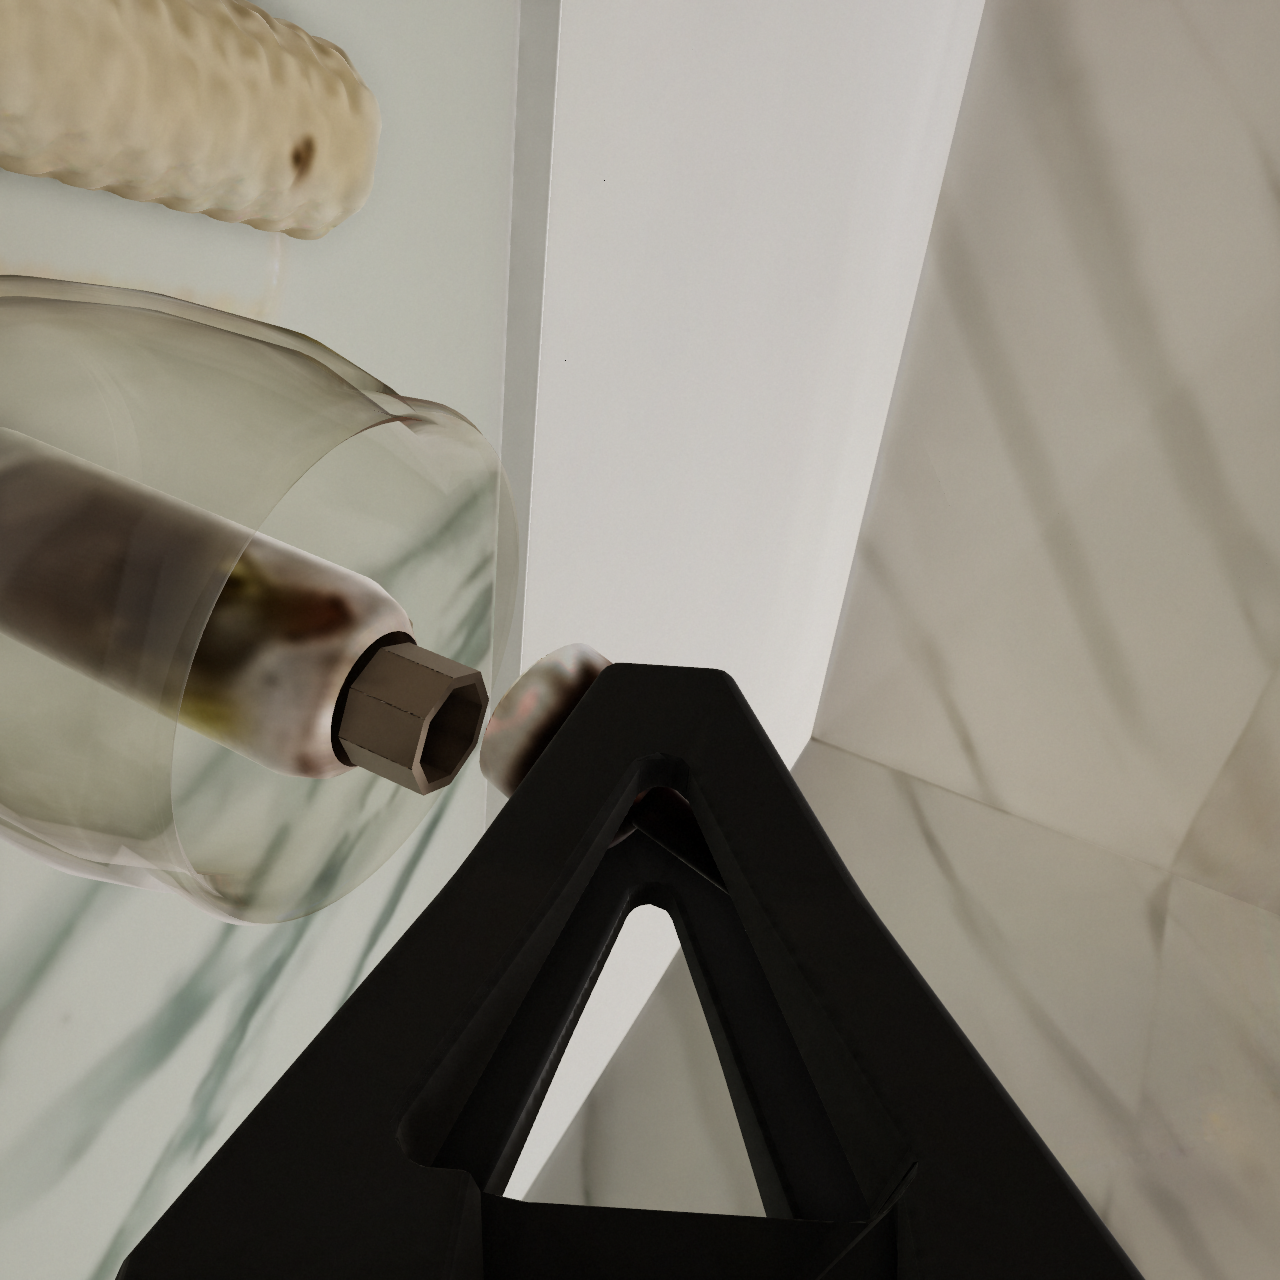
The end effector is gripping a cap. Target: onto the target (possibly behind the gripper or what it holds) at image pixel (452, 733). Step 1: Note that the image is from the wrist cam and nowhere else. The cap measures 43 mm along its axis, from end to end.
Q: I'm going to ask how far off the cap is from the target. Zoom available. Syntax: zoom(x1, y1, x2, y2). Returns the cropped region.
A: zoom(270, 470, 880, 1080)
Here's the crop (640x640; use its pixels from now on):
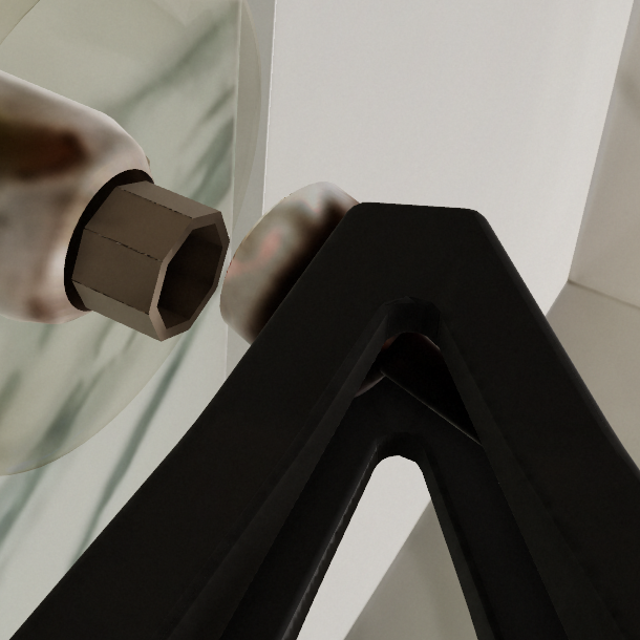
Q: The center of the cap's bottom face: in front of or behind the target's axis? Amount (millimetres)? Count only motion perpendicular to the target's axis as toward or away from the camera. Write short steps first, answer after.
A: Leading end at (277,250), target at (191,276)
Gap along the axis ≈ 6.1 mm
Pushed straight on, it lands at (233,232)
Its miss has a component of 21.1 px away from the viewer
Scale that way ≈ 3.67 px/mm
Offset = 21.1 / 3.67 = 5.7 mm
So: behind, 5.7 mm
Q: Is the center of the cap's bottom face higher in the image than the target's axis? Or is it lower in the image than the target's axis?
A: higher
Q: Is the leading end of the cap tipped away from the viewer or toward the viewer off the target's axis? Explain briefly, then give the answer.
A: If it were straight, the cap would be seen about 68° from end-on
It's seen about 63° from end-on
Its rear end leans 68 - 63 = 5° toward the viewer, so its leading end points away from the viewer
So: away
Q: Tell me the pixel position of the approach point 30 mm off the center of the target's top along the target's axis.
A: (432,379)
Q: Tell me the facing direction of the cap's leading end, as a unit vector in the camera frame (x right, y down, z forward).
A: [-0.73, -0.54, 0.42]
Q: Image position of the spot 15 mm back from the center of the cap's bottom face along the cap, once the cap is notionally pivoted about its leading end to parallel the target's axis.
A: (393,298)
